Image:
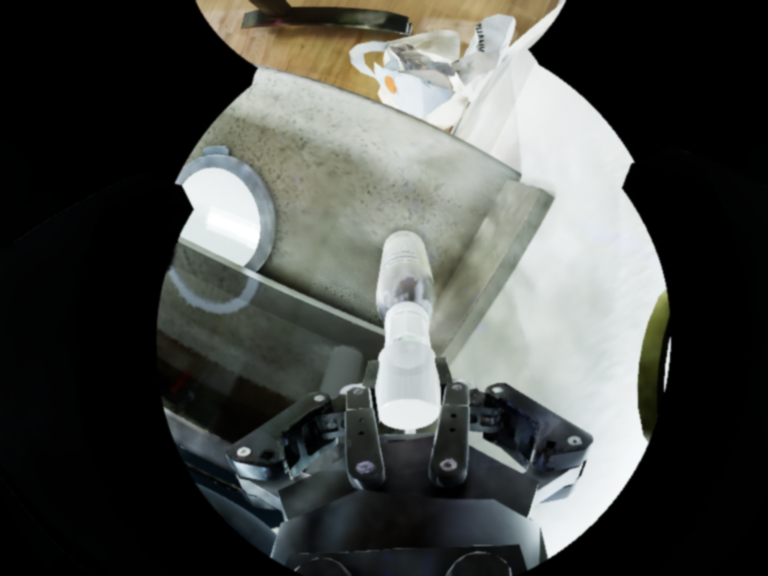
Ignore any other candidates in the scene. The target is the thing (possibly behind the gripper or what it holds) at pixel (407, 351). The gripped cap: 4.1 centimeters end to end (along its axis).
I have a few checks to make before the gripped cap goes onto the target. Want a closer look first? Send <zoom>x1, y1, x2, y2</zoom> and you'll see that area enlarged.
<zoom>340, 300, 470, 430</zoom>
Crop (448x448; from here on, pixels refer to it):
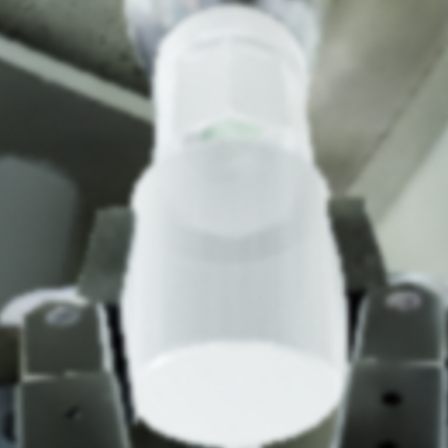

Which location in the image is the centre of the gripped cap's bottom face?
[230, 207]

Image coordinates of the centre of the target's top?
[232, 178]

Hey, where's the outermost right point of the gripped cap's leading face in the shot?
[329, 202]

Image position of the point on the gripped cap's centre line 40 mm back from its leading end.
[236, 395]

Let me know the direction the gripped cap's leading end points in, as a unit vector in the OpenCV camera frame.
[0.03, -0.57, 0.82]

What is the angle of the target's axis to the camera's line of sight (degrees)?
37°

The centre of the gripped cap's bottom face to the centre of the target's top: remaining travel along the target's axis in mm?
7 mm

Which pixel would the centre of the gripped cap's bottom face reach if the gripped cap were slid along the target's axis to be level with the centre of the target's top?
[230, 185]

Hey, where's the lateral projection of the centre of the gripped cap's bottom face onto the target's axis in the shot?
[233, 200]

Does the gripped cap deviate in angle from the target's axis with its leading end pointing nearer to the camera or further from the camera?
Nearer

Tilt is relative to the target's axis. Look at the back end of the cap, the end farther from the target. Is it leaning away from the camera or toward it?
Away

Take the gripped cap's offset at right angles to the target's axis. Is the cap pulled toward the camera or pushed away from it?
pushed

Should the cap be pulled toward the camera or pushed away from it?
pulled

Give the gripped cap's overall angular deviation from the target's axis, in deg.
10°
